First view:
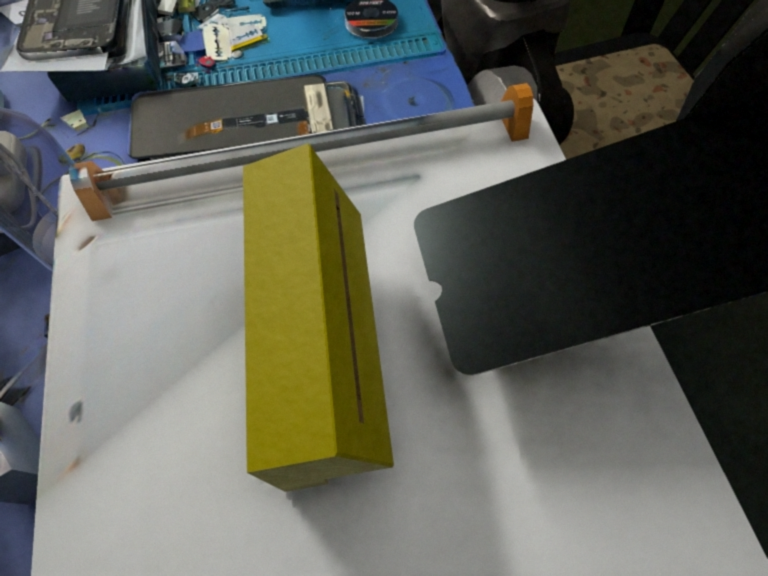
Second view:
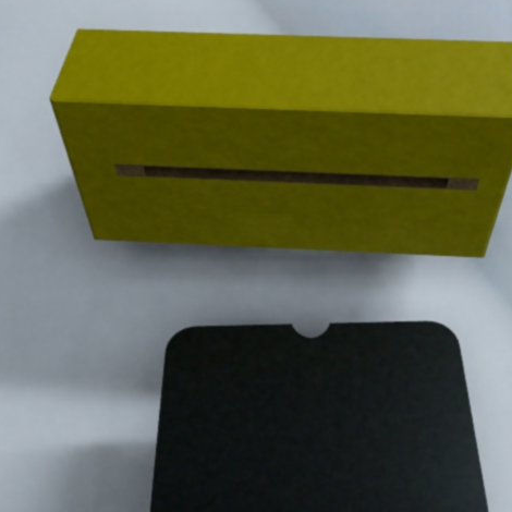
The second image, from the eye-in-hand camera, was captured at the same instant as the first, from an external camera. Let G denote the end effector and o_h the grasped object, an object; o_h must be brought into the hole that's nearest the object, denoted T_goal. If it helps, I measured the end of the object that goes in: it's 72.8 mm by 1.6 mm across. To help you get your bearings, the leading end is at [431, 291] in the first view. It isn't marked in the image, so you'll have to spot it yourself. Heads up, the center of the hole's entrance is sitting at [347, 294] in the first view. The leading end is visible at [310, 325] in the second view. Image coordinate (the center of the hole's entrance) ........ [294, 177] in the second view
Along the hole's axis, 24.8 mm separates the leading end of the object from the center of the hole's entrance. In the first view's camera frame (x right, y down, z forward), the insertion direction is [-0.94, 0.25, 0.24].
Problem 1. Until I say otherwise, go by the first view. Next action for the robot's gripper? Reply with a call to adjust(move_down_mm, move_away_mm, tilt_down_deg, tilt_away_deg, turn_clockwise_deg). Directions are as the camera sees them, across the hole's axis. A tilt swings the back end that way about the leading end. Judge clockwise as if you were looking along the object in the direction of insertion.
adjust(-6.8, -27.5, 3, -4, 1)
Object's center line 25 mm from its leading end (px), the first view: [493, 271]
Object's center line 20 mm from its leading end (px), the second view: [313, 397]
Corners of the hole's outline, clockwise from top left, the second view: [143, 166], [448, 178], [446, 188], [145, 175]
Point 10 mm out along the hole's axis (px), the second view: [291, 207]
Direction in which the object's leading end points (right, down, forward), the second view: [-0.01, -0.80, 0.60]
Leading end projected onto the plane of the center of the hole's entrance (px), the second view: [314, 249]
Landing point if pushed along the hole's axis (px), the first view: [372, 306]
